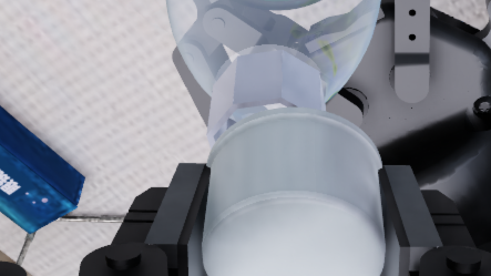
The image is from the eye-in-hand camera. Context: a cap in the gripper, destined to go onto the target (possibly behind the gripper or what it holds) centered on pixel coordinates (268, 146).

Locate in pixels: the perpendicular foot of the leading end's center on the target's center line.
(265, 206)

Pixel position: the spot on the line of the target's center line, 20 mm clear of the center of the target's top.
(265, 213)

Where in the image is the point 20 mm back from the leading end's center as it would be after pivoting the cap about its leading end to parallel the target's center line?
(294, 254)

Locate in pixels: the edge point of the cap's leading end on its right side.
(382, 175)

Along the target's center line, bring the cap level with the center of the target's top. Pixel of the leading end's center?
(294, 114)

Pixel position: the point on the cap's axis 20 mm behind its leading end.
(293, 254)

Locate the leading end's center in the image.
(294, 173)

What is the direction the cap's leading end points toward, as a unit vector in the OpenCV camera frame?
[0.00, -0.61, 0.79]

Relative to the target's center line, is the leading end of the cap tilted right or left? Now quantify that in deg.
0°

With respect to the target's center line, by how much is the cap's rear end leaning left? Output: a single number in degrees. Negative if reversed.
0

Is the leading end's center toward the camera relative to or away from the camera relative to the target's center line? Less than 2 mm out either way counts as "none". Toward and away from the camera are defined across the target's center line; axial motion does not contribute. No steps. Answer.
Toward
